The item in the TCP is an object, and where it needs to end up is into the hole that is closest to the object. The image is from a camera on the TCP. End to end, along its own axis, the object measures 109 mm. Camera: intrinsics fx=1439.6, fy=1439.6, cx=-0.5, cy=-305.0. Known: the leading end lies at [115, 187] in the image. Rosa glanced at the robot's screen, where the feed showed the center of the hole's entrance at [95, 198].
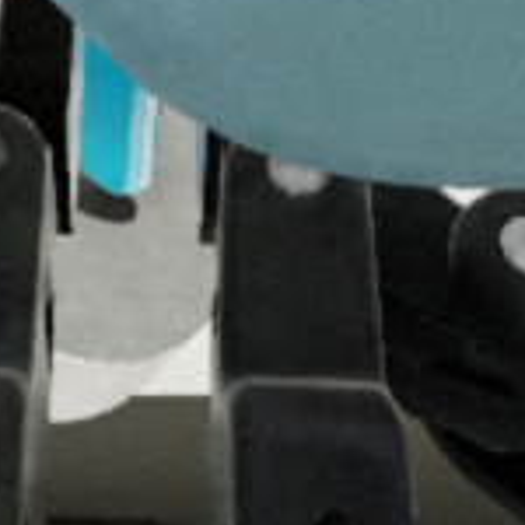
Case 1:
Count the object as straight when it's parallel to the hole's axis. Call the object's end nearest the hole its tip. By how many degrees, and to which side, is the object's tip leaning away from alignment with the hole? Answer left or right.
11 degrees, right
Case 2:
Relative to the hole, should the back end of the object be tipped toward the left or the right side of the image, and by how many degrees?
Toward the right side, 11 degrees
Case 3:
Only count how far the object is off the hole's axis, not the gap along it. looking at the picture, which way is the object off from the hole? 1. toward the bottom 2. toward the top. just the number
1
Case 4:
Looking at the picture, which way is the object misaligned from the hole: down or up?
Down
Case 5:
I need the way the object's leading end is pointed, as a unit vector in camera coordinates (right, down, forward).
[0.04, 0.63, 0.78]
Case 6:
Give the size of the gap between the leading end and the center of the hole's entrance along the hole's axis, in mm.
14.8 mm
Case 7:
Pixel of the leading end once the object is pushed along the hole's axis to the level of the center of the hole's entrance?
[96, 217]
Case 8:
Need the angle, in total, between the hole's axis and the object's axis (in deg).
11°
